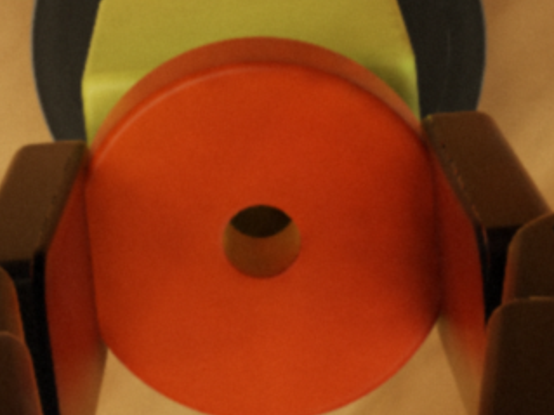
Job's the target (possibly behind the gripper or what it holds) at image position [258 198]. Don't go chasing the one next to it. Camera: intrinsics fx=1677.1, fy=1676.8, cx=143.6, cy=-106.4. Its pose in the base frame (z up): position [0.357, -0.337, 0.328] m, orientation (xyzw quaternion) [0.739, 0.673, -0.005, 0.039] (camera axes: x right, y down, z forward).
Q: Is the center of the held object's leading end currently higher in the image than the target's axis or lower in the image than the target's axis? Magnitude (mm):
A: 0.3 mm lower
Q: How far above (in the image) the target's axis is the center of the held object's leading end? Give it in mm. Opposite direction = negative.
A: -0.3
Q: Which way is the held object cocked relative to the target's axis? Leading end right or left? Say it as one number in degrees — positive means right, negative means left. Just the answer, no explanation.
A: -1
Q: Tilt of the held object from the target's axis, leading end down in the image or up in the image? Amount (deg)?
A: 8° up
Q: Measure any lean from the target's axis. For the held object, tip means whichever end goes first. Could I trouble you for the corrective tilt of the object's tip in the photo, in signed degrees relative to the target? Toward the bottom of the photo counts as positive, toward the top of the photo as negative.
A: +8°
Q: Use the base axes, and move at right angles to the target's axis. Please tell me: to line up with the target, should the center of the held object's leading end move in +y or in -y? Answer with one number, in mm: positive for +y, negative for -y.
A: -0.1
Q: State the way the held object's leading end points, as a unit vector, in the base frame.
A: [-0.14, 0.00, -0.99]
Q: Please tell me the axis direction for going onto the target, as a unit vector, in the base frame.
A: [0.00, 0.00, -1.00]
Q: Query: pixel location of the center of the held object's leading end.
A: (260, 208)
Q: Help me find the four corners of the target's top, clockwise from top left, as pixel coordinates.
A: (79, 77), (415, 48), (439, 321), (105, 346)
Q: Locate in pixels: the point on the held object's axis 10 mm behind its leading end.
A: (262, 248)
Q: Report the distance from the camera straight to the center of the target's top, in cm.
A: 17.4 cm
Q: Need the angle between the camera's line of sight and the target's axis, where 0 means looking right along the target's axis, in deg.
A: 13
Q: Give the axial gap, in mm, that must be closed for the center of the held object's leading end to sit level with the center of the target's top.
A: Hard to tell when looking along the axis: about 0 to 6 mm. A side view would settle it.
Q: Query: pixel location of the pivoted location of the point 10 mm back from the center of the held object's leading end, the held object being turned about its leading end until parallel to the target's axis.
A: (261, 233)
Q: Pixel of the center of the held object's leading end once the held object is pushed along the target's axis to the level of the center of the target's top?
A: (260, 201)
